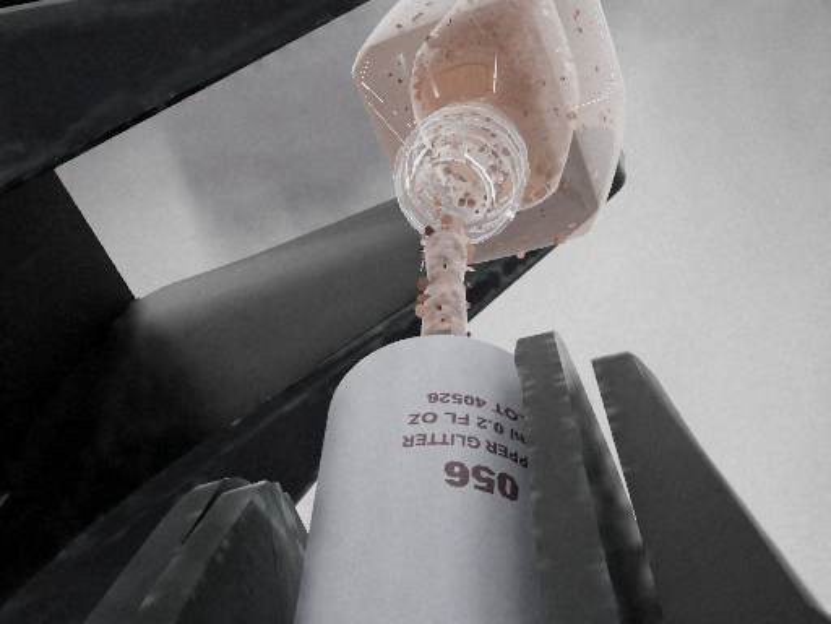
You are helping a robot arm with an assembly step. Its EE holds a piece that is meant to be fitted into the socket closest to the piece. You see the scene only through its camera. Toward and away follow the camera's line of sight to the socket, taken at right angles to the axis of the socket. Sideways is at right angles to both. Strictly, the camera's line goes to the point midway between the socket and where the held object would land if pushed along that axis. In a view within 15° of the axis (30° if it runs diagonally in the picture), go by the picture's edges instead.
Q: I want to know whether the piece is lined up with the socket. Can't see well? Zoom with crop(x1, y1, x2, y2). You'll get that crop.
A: crop(180, 70, 510, 400)
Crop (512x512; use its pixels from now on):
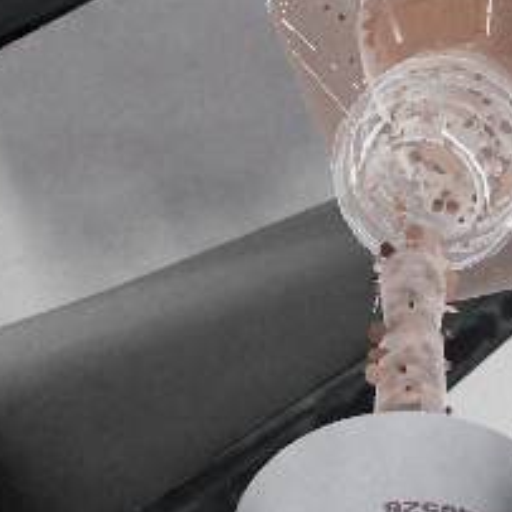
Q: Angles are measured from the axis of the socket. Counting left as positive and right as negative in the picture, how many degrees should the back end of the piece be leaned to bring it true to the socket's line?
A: 11°
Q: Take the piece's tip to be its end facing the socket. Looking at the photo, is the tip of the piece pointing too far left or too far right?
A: It's pointing too far left.
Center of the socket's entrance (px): [421, 193]
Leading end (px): [413, 246]
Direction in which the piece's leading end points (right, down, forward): [0.04, -0.56, 0.83]
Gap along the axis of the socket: 5.9 mm
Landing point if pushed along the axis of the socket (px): [434, 199]
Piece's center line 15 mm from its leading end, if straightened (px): [348, 395]
